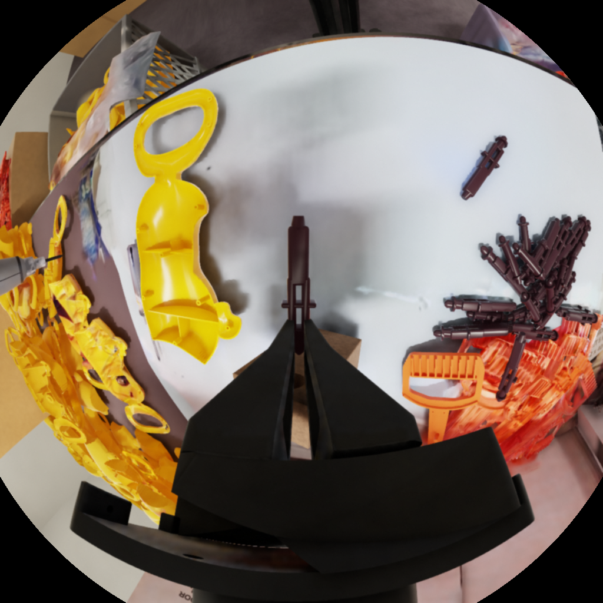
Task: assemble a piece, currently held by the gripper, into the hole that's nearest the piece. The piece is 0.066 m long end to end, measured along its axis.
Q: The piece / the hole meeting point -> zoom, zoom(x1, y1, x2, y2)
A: zoom(190, 240, 360, 410)
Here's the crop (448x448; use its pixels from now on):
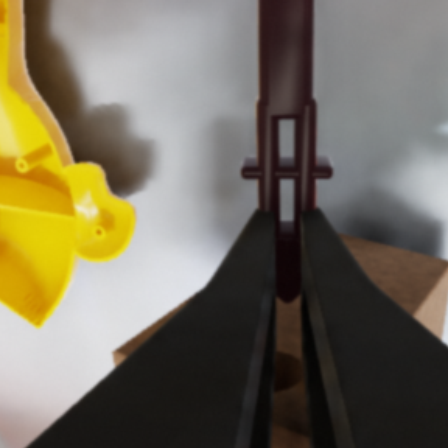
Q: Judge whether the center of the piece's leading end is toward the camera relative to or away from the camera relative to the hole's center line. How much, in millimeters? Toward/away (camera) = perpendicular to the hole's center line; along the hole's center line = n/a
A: Away, 2.7 mm
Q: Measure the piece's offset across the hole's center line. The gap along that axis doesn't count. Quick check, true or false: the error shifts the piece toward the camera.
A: False
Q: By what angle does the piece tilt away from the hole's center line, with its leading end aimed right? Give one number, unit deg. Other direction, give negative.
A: 1
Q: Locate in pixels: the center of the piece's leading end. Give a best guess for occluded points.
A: [287, 300]
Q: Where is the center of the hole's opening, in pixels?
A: [272, 370]
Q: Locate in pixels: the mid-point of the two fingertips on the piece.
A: [287, 231]
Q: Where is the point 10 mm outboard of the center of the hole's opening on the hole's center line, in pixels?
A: [272, 330]
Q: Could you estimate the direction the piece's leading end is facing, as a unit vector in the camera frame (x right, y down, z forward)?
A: [0.00, 0.94, 0.35]
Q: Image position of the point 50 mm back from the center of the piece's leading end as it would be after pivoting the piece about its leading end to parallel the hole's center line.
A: [289, 34]
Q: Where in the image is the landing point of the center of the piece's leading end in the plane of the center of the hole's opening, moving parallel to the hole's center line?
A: [287, 362]
